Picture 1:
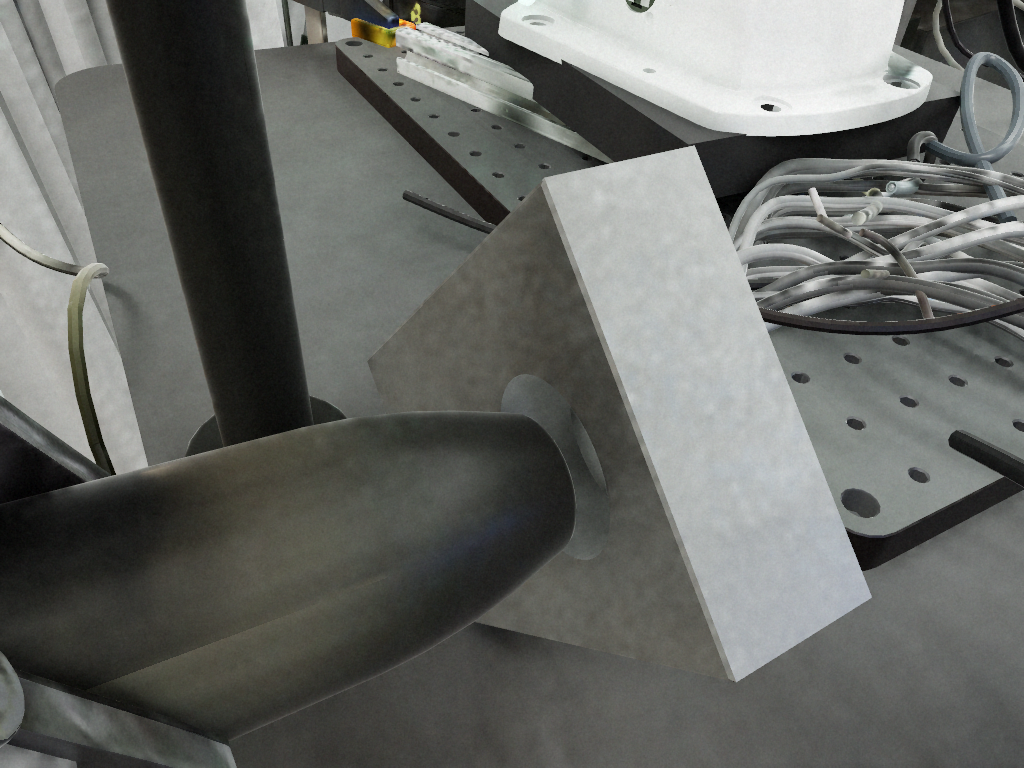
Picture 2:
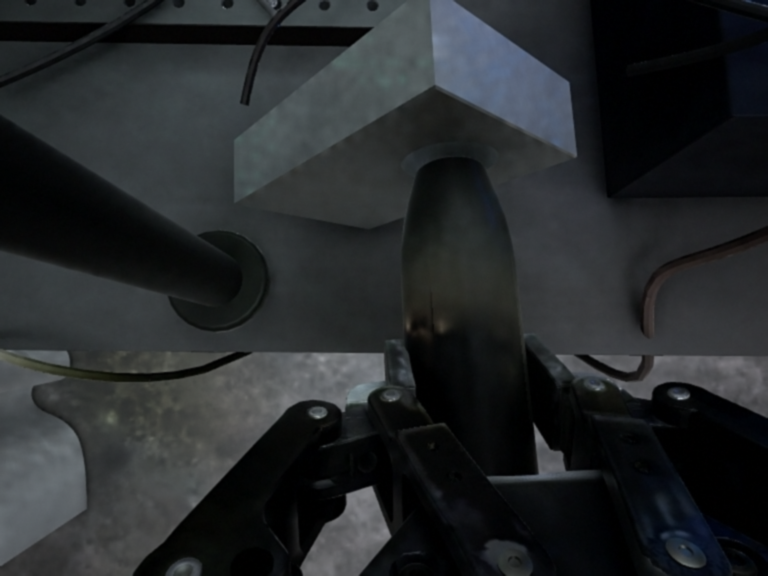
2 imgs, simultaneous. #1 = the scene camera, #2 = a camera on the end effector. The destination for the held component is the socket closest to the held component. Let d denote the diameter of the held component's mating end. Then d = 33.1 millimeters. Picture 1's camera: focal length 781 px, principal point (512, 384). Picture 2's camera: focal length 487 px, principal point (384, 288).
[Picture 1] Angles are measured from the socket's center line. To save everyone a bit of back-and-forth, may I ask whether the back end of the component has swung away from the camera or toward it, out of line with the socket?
Toward
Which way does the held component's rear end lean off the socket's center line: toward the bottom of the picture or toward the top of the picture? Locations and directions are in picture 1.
Up
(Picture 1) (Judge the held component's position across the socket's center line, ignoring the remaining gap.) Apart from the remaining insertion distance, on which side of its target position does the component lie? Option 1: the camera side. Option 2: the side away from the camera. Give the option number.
2
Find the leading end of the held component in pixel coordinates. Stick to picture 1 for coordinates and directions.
(539, 480)
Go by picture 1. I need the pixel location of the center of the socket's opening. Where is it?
(550, 467)
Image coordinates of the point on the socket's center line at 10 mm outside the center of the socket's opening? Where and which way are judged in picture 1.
(501, 487)
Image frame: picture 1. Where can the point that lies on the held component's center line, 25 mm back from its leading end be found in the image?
(408, 525)
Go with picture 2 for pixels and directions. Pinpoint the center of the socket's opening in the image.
(449, 162)
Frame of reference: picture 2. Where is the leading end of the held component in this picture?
(449, 170)
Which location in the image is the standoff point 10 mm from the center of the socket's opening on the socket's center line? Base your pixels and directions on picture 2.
(451, 189)
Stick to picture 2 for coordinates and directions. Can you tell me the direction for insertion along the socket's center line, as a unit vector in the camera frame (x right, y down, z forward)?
[-0.05, -0.99, 0.14]
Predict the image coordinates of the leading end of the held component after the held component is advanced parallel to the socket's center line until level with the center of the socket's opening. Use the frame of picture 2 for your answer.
(449, 164)
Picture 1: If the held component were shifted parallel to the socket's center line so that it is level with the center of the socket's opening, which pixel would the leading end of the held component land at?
(550, 476)
